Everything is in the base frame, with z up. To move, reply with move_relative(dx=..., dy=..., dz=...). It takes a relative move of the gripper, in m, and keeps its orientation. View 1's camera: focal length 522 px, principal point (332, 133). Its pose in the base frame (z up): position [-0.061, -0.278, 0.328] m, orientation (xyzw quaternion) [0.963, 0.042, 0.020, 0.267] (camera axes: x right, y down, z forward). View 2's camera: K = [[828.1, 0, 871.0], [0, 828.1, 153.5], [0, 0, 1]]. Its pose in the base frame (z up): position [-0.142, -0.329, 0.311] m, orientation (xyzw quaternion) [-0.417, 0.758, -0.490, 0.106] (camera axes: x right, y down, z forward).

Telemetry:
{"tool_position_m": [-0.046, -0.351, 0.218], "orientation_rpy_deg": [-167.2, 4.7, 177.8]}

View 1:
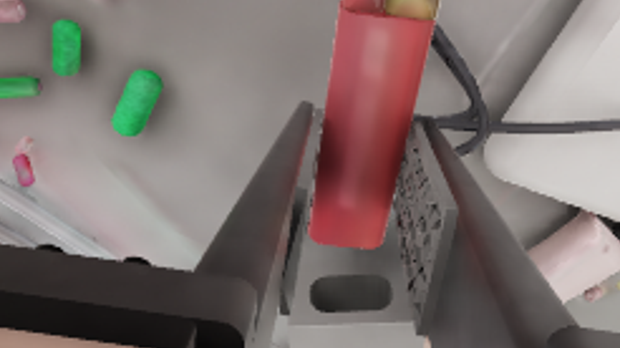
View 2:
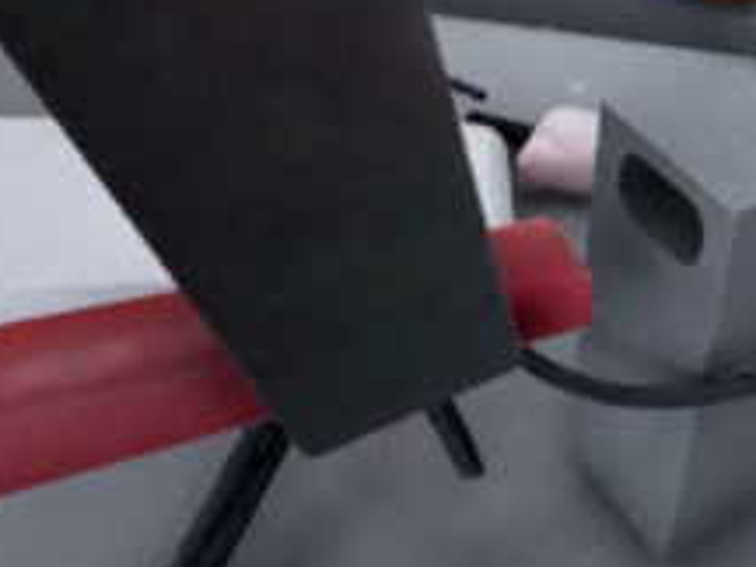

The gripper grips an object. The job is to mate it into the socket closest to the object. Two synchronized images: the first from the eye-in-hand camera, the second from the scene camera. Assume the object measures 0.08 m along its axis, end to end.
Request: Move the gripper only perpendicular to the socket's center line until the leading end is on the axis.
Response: move_relative(dx=0.001, dy=0.000, dz=0.005)
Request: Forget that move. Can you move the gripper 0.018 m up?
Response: move_relative(dx=0.000, dy=0.000, dz=0.018)
